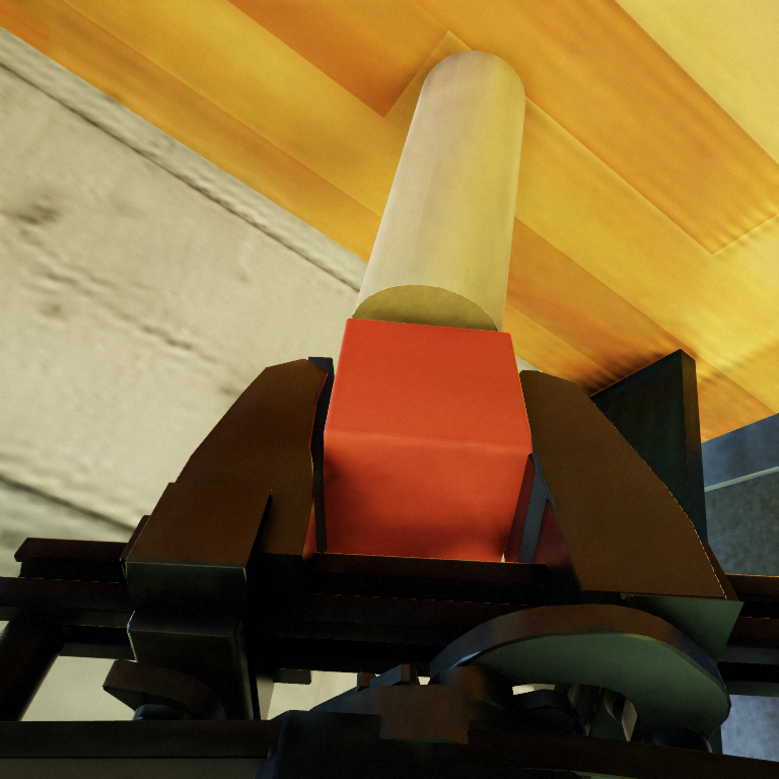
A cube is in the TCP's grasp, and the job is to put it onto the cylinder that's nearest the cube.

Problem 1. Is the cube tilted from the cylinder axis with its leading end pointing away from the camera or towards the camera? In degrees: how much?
Away, 17°

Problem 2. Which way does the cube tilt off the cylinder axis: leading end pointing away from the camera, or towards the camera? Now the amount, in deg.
Away, 17°

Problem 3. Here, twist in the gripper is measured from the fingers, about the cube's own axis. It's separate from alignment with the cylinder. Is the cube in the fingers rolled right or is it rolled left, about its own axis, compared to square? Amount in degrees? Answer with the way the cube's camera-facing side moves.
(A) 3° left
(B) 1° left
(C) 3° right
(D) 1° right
C

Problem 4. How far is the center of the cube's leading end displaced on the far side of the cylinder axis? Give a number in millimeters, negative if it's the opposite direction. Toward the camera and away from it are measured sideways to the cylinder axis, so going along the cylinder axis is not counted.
5

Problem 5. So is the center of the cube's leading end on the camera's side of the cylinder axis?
No

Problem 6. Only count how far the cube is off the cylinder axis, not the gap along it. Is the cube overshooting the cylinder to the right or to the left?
right

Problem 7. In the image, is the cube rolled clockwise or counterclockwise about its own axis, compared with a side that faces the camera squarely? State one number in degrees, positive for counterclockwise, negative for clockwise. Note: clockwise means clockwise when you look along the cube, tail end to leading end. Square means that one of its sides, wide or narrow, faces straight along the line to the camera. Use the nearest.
-6

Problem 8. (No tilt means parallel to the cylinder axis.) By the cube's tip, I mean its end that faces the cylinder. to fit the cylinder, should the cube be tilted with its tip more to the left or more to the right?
right

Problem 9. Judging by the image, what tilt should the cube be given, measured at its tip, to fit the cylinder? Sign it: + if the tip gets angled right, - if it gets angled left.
6°

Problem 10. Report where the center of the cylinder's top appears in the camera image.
[424, 341]

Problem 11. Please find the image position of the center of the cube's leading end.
[420, 390]

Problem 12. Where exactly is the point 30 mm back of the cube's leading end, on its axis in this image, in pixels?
[418, 509]

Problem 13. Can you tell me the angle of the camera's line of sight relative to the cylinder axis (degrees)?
49°

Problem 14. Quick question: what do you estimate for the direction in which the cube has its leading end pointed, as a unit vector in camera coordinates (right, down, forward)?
[0.05, -0.60, 0.80]

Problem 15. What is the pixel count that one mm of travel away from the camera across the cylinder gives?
3.4

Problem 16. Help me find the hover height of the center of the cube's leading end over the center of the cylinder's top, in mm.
8 mm

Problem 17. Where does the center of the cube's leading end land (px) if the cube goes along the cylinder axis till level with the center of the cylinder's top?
[426, 358]

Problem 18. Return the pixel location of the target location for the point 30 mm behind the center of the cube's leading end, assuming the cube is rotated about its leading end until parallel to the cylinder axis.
[391, 536]

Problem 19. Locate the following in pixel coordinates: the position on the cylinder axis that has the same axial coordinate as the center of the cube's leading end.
[417, 373]
